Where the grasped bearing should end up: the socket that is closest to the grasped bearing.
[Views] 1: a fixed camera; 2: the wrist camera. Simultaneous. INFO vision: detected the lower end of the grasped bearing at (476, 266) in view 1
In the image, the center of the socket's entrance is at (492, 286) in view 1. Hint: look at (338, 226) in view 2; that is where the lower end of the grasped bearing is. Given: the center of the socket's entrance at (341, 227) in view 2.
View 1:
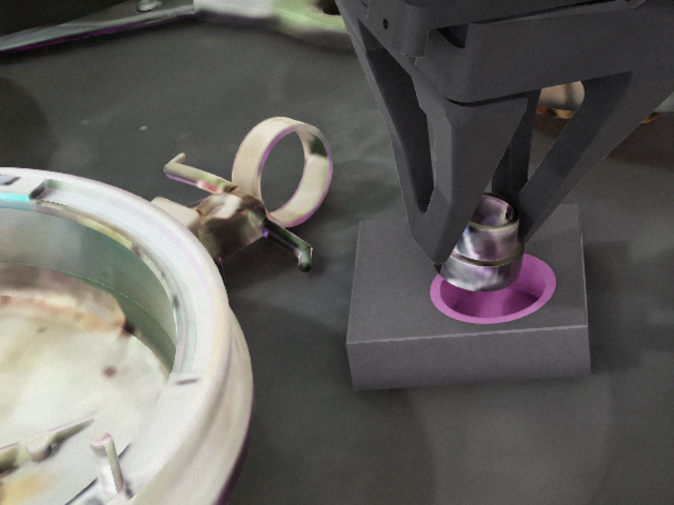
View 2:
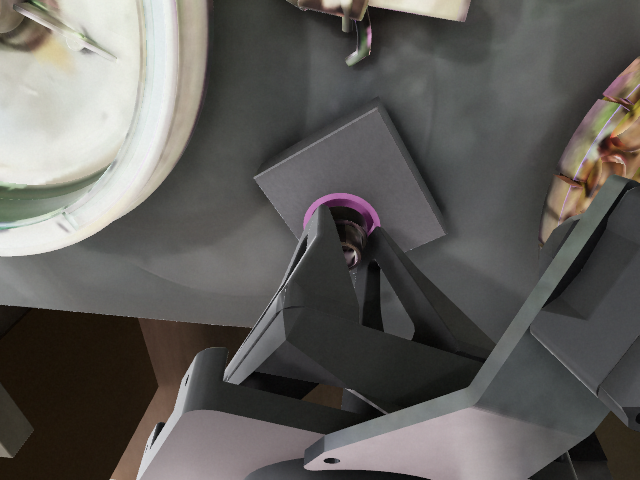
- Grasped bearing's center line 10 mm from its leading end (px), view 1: (481, 236)
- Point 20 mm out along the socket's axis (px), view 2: (337, 251)
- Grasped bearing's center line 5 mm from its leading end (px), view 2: (339, 234)
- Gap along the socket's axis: 6 mm
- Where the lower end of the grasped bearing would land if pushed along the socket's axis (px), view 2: (339, 220)
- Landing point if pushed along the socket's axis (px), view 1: (479, 284)

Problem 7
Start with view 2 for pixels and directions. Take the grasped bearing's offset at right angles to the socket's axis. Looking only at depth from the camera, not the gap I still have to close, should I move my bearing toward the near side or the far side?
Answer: Toward the far side.

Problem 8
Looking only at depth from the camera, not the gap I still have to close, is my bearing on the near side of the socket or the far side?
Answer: It's on the near side.

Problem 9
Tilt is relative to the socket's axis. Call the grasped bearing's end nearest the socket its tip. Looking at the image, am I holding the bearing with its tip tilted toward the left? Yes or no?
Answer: Yes

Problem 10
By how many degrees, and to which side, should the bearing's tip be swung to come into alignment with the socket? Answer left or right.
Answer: 7 degrees, right

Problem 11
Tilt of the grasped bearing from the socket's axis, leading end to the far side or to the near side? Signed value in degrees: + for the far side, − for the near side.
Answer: -11

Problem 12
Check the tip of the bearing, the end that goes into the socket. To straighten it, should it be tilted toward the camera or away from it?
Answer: Away from it

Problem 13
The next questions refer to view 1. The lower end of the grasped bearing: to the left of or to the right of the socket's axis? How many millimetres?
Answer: 4 mm left

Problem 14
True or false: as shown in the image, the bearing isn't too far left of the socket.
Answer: False
